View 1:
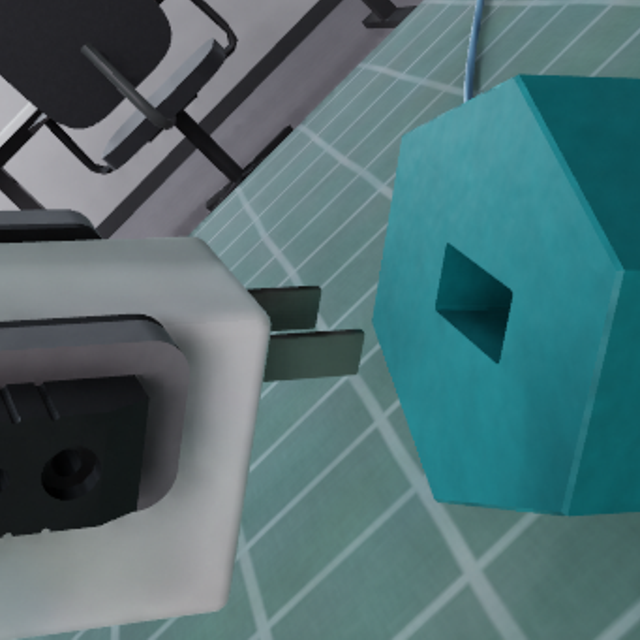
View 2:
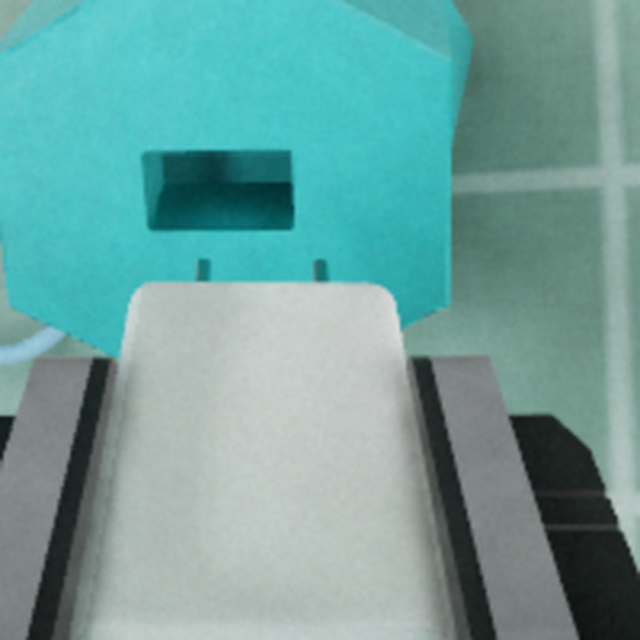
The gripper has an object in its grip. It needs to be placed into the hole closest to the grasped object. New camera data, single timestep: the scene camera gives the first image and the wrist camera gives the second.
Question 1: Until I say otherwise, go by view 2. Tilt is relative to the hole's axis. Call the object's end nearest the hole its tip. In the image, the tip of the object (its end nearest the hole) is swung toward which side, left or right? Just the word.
left
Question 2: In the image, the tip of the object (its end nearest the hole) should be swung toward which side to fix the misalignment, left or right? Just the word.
right
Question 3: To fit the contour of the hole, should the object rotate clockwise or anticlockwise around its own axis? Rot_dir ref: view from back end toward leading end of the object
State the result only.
anticlockwise
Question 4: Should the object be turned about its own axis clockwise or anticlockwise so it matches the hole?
anticlockwise
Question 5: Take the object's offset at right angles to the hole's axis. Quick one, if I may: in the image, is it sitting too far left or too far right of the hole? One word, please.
right
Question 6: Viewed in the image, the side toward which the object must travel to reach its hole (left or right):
Left
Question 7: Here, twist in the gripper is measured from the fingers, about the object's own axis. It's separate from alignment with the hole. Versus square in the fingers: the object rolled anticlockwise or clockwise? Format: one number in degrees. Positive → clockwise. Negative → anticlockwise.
+1
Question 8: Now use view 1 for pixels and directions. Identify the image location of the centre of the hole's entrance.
(471,301)
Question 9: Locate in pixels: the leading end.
(338,328)
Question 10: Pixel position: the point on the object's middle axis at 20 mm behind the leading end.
(199,337)
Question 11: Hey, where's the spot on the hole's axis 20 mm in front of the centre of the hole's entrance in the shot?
(344,303)
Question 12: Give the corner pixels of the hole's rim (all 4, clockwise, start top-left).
(446,241), (513,291), (498,365), (434,309)
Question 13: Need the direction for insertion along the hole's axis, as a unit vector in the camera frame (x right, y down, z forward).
[0.97, 0.01, 0.24]
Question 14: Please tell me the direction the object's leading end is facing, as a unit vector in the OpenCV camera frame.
[0.95, -0.02, 0.30]
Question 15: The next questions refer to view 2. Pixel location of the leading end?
(261,283)
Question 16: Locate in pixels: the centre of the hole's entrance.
(218,191)
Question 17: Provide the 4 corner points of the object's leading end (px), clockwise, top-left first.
(196,256), (327,257), (325,309), (197,308)
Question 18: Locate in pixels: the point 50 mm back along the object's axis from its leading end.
(261,595)
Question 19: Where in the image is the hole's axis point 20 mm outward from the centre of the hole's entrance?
(200,263)
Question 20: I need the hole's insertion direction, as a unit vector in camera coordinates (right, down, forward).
[0.09, -0.39, 0.92]
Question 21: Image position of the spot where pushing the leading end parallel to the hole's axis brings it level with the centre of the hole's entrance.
(274,194)
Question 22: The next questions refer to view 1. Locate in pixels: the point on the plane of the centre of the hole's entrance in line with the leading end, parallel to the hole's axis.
(496,325)
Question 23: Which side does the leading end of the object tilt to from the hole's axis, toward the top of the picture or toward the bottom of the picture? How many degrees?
up, 2 deg
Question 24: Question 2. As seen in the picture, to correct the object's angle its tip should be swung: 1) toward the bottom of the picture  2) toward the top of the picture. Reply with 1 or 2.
1
